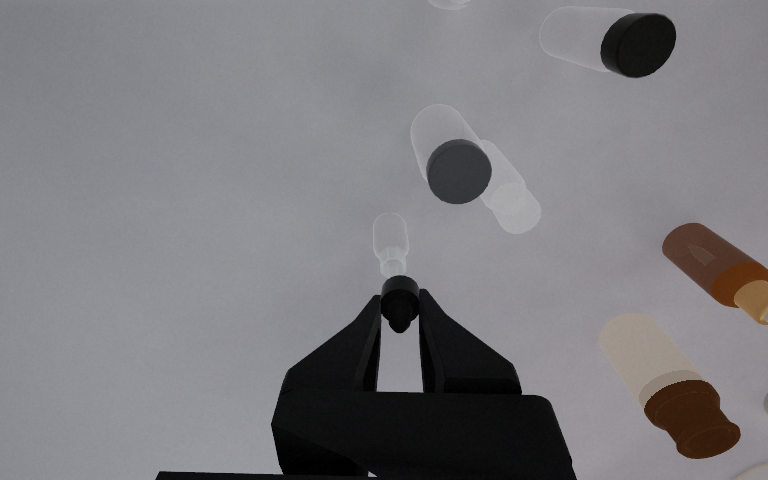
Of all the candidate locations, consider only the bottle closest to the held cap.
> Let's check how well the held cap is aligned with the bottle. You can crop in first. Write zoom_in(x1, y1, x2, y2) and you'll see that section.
zoom_in(350, 230, 480, 360)
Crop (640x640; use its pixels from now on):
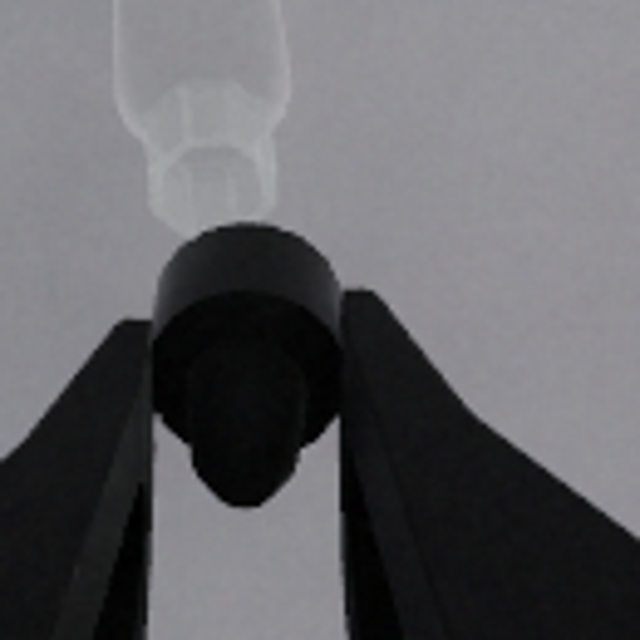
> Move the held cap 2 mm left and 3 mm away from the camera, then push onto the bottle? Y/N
No. That move goes the wrong way. Tilt the held cap's tail end 3° right and 9° away from the camera, pivoting on its leading end. Move the held cap 2 mm left and 3 mm towards the camera. Then slide it straight on.
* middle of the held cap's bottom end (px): (248, 305)
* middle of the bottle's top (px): (213, 188)
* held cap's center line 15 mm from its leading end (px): (248, 389)
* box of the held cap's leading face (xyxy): [153, 222, 343, 385]
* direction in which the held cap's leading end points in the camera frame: [0.04, -0.39, 0.92]
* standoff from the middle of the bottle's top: 16 mm
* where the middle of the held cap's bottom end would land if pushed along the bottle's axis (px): (237, 206)
